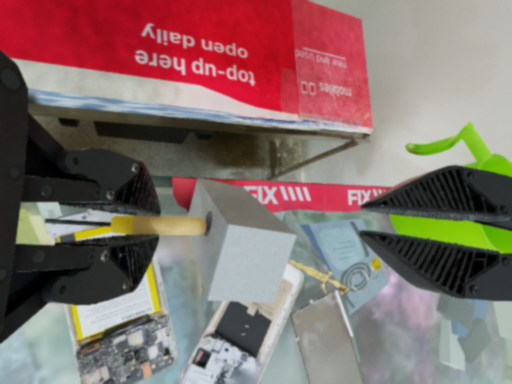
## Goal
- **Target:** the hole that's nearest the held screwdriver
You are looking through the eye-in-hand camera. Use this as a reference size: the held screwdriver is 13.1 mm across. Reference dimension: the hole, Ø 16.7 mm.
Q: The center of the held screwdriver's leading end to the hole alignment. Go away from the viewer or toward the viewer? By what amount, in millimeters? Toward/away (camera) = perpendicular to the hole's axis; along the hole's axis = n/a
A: Can't tell exactly from this view: probably between 7.0 mm toward and 5.0 mm away. I'd look again from closer, or from another side.
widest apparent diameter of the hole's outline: 23 px
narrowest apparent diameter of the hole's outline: 6 px
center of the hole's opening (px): (207, 223)
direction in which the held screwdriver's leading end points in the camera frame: [0.88, 0.07, 0.47]
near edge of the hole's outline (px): (211, 223)

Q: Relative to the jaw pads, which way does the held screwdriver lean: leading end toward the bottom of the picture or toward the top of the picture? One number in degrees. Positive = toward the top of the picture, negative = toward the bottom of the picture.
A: 0.1

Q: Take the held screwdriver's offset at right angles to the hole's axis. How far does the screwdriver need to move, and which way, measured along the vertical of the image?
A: 2.3 mm toward the top

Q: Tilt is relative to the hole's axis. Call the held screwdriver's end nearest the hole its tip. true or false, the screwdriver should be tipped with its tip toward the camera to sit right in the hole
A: true

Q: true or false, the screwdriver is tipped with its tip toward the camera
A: false
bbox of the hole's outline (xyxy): [204, 212, 211, 234]
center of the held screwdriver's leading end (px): (204, 226)
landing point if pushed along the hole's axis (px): (206, 226)
